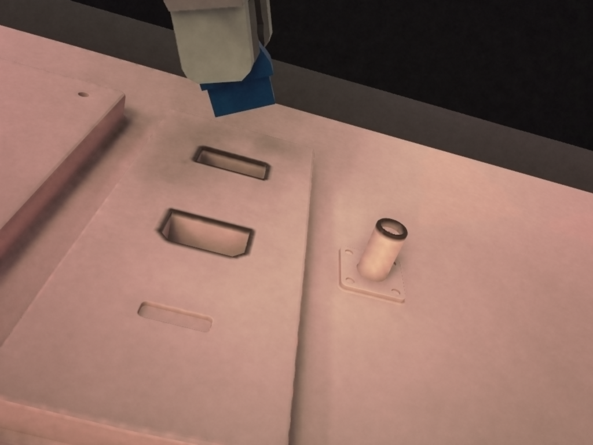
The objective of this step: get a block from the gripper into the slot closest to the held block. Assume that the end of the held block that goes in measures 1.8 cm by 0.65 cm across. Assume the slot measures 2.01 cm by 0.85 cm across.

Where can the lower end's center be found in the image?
[245, 107]

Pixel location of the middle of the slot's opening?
[232, 162]

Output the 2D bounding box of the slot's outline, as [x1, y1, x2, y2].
[196, 147, 267, 178]

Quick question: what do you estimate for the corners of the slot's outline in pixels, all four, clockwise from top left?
[202, 147], [267, 165], [263, 178], [196, 160]

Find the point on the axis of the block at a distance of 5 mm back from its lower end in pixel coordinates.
[241, 90]

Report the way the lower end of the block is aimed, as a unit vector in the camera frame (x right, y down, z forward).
[0.19, 0.85, 0.50]

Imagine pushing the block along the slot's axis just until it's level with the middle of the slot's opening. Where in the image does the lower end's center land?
[235, 151]

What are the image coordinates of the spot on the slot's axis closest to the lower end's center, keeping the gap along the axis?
[242, 117]

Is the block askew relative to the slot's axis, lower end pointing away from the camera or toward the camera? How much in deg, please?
toward, 4°

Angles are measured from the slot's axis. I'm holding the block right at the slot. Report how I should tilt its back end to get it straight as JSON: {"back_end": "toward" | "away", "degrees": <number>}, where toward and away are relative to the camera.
{"back_end": "toward", "degrees": 4}

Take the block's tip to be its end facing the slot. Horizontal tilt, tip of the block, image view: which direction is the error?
Right

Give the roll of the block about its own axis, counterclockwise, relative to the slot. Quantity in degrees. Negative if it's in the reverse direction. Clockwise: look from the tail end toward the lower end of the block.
10

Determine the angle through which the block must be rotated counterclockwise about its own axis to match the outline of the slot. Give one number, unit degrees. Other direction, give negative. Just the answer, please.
-10

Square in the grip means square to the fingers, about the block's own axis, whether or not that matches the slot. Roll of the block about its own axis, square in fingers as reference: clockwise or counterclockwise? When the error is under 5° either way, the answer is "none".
counterclockwise

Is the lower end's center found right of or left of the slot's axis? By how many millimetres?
0.0 mm

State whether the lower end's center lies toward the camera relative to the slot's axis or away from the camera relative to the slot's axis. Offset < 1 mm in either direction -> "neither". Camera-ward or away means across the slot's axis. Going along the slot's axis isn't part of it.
away

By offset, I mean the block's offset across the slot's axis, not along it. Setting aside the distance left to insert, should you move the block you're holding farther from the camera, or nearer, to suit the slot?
Nearer
